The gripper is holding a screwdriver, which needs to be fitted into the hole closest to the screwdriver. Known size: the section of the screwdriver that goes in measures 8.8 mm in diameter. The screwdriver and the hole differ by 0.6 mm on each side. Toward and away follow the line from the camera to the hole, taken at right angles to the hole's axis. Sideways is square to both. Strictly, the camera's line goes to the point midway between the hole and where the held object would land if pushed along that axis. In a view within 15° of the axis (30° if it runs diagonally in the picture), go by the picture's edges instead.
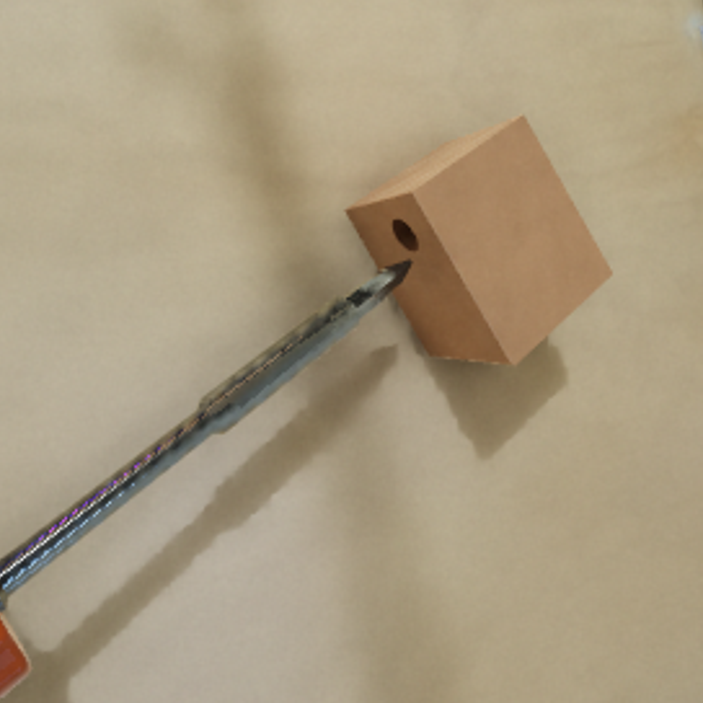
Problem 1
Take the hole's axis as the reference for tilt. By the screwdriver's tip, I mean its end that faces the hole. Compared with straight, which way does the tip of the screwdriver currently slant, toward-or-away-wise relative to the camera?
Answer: Away from the camera
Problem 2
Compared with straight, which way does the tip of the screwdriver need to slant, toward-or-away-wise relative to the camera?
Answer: Toward the camera
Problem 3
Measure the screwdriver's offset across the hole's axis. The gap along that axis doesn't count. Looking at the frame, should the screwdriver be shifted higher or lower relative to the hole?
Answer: Higher
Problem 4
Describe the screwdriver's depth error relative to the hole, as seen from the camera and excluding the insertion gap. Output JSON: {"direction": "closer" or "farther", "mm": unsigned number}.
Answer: {"direction": "closer", "mm": 2.8}
